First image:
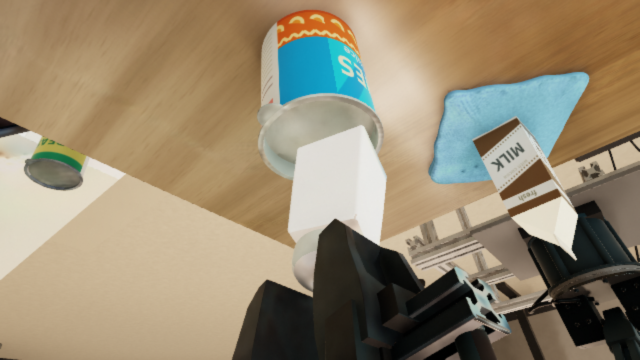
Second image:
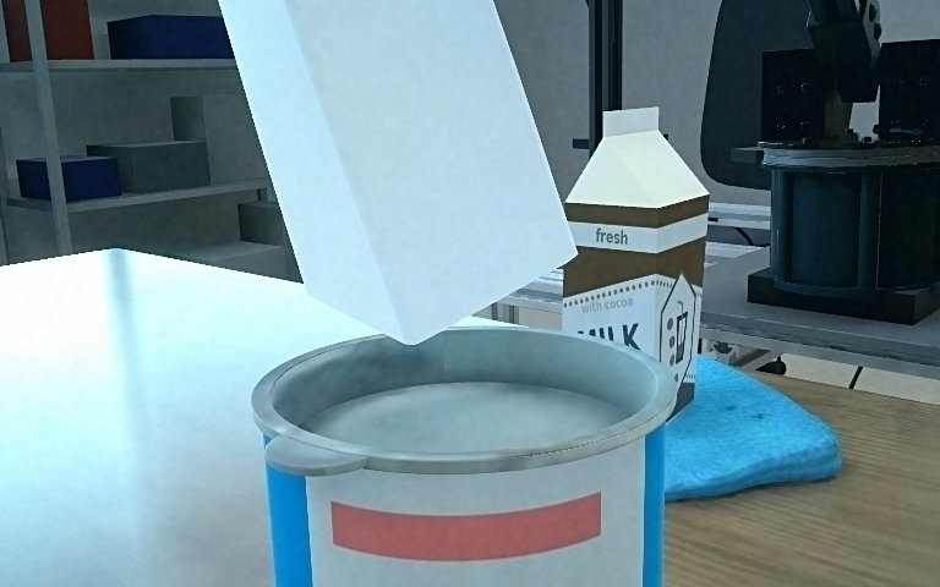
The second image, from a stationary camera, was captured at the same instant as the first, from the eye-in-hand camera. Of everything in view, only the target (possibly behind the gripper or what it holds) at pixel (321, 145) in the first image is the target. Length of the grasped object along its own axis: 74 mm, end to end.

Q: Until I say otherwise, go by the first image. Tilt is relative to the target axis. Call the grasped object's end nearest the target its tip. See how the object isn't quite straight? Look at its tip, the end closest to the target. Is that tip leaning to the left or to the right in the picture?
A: Right
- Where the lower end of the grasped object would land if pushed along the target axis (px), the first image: (337, 140)
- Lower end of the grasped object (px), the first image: (341, 162)
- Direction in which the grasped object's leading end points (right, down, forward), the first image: [0.10, -0.60, 0.80]
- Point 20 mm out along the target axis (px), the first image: (325, 174)
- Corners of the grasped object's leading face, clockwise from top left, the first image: (293, 147), (365, 123), (387, 177), (320, 195)
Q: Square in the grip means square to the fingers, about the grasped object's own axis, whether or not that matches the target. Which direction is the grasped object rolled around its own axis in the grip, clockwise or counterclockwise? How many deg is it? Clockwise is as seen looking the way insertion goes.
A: 31° clockwise
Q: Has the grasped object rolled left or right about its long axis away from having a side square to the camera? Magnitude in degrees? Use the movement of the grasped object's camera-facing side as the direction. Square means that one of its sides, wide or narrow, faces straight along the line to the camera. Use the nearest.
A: 26° left
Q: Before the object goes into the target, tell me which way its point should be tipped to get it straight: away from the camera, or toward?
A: Toward
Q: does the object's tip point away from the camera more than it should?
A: yes
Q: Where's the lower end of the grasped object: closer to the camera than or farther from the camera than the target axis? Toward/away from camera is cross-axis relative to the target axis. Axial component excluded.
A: Closer
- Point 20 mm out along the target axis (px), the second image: (459, 256)
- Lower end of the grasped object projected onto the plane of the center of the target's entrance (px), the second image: (438, 365)
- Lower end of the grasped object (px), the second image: (435, 277)
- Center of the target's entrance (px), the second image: (463, 379)
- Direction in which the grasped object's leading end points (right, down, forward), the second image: [0.27, 0.87, 0.43]
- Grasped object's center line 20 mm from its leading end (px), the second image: (399, 165)
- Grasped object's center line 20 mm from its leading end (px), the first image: (338, 186)
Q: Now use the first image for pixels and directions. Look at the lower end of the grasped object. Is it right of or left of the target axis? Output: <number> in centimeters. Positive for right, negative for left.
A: 0.87
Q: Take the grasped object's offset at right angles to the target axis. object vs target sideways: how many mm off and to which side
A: 8.7 mm, right
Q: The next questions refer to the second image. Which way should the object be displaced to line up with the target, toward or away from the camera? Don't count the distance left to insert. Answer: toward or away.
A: toward
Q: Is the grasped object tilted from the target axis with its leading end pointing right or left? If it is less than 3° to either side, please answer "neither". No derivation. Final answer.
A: Right
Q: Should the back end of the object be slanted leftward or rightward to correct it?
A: It should be slanted rightward.
